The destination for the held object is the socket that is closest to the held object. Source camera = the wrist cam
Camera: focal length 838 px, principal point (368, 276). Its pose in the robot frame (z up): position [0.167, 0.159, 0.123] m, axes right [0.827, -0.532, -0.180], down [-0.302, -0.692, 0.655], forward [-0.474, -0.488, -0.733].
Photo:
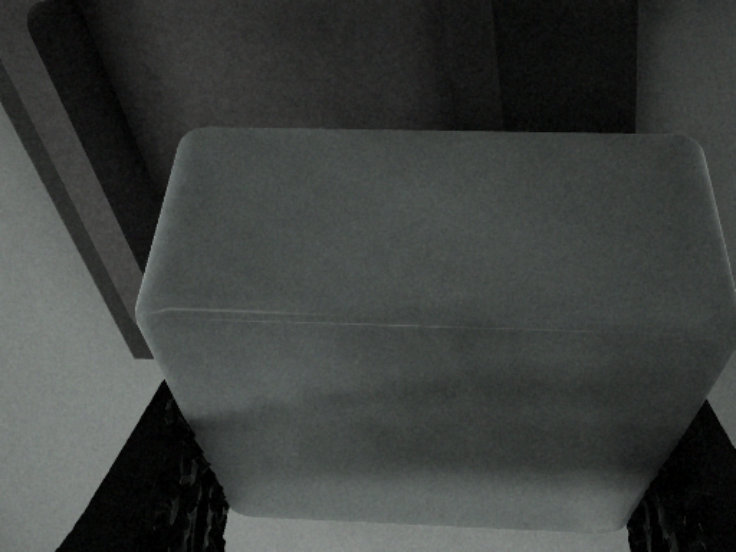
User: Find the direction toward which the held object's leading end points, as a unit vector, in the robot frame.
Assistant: [0.03, 0.25, -0.97]

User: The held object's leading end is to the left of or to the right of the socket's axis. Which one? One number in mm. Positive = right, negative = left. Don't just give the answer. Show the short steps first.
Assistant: Leading end at (430, 283), socket at (267, 168)
Gap along the axis ≈ 17.8 mm
Pushed straight in, it lands at (445, 207)
Its miss has a component of 180.5 px right
Scale that way ≈ 6.47 px/mm
Offset = 180.5 / 6.47 = 27.9 mm
Answer: +27.9

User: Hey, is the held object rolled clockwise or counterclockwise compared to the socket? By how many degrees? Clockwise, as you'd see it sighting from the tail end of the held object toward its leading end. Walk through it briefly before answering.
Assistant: Across its leading end, its midline runs from (219, 277) to (649, 289)
Matched to the socket, that would run from (229, 298) to (655, 267)
So it's rolled about 10° clockwise
Answer: 10° clockwise

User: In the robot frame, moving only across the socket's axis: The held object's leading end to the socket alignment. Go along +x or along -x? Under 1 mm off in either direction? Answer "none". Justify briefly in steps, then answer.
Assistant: Move right ≈ -27.9 mm, along [0.67, -0.74, 0.00]
Move to the far side ≈ 3.9 mm, along [-0.74, -0.67, 0.00]
x: -27.9 × 0.67 + 3.9 × -0.74 = -21.6 mm
Answer: -x

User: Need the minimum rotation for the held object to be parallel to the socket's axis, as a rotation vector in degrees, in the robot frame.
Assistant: [-15, 1, 0]

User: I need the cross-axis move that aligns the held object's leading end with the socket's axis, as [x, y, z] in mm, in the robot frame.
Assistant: [-21.5, 18.2, 0.0]

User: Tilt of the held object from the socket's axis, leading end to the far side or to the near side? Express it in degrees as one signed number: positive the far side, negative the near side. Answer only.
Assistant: -11

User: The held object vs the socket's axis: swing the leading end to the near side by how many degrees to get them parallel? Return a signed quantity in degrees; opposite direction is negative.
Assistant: -11

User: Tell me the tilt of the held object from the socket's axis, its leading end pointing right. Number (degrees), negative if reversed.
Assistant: -10

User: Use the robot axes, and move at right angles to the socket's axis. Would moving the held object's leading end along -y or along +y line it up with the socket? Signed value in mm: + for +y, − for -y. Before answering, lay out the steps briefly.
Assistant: Move right ≈ -27.9 mm, along [0.67, -0.74, 0.00]
Move to the far side ≈ 3.9 mm, along [-0.74, -0.67, 0.00]
y: -27.9 × -0.74 + 3.9 × -0.67 = 18.0 mm
Answer: +18.0
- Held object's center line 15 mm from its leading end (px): (428, 379)
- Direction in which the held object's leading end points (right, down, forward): [0.06, -0.82, 0.57]
